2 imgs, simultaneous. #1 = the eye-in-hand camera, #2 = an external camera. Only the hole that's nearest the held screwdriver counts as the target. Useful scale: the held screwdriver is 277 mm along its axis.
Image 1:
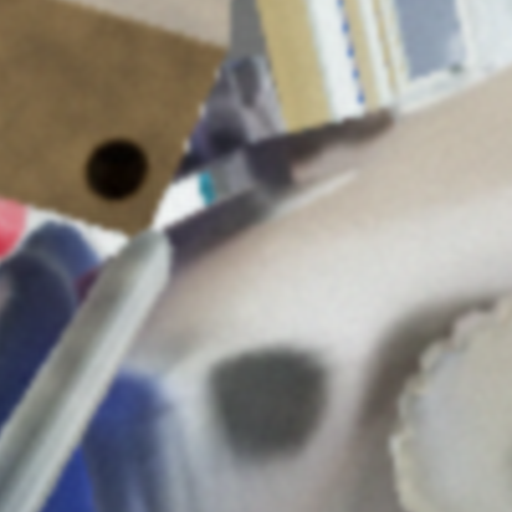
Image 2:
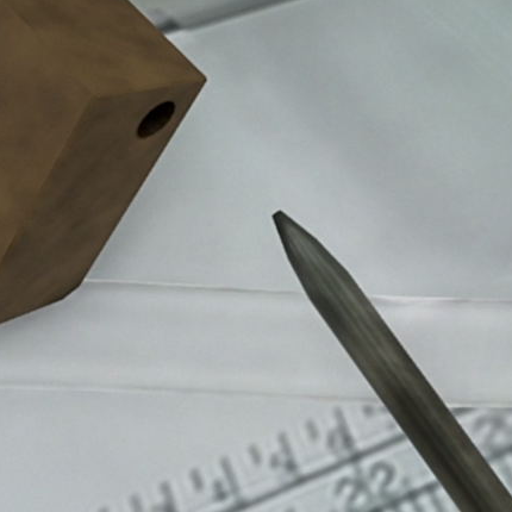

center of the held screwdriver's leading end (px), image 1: [158, 236]
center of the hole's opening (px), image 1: [116, 170]
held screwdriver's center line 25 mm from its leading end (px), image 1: [113, 305]
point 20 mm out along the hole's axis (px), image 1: [107, 231]
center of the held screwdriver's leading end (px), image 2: [275, 212]
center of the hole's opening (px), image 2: [156, 119]
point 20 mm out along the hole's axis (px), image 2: [247, 213]
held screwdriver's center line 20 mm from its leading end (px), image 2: [362, 336]
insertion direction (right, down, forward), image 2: [-0.68, -0.67, 0.29]
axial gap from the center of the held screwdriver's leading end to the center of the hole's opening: 24 mm
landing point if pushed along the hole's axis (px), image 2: [160, 95]
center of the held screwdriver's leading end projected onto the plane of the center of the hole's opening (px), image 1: [165, 162]
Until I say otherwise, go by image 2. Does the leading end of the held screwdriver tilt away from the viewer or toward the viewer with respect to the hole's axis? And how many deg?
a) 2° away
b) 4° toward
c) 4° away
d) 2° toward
b
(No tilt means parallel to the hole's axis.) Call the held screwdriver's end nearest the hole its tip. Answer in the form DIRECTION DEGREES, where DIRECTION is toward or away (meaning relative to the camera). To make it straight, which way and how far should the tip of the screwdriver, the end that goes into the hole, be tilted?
away 4
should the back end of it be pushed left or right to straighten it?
right
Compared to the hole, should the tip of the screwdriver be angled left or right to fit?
Left.
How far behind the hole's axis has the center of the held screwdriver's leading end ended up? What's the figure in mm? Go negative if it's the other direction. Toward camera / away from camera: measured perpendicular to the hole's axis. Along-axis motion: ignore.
-5
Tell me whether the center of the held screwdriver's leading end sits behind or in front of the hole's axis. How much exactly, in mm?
5 mm in front
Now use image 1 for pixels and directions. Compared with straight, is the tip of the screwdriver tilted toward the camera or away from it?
The tip is tilted 4° away from the camera.
